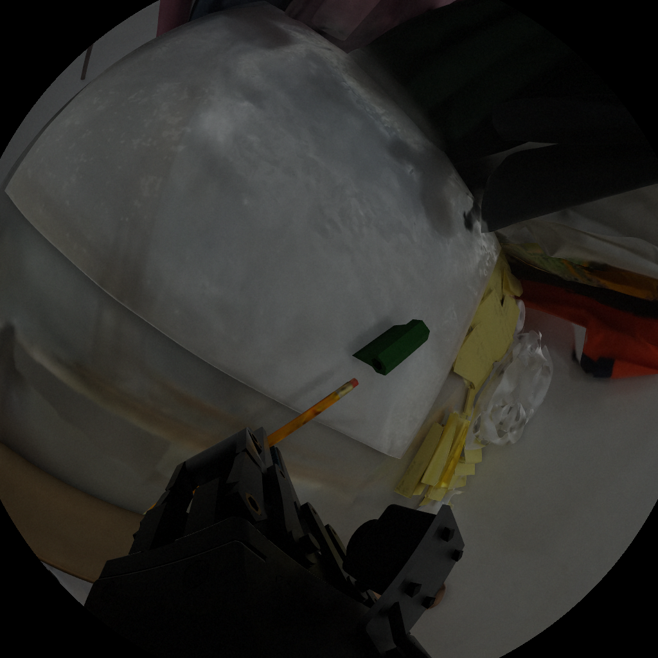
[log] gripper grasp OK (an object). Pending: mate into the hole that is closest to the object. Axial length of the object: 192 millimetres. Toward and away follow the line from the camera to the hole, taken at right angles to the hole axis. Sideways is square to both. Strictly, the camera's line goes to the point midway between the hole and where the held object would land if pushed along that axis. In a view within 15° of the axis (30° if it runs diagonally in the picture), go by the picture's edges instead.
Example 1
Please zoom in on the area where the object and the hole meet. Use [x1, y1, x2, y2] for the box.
[330, 330, 430, 430]
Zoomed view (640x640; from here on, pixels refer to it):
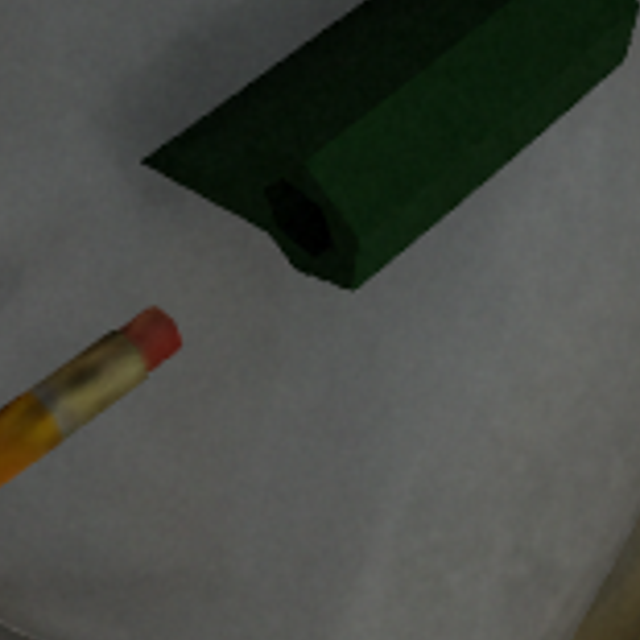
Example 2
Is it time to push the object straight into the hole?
No. Move the object 6.1 mm to the near side. Then guide it straight in.
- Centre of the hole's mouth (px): (299, 218)
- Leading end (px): (168, 324)
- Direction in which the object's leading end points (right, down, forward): [0.79, -0.48, 0.39]
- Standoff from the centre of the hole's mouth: 18.5 mm
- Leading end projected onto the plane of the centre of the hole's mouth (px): (284, 236)
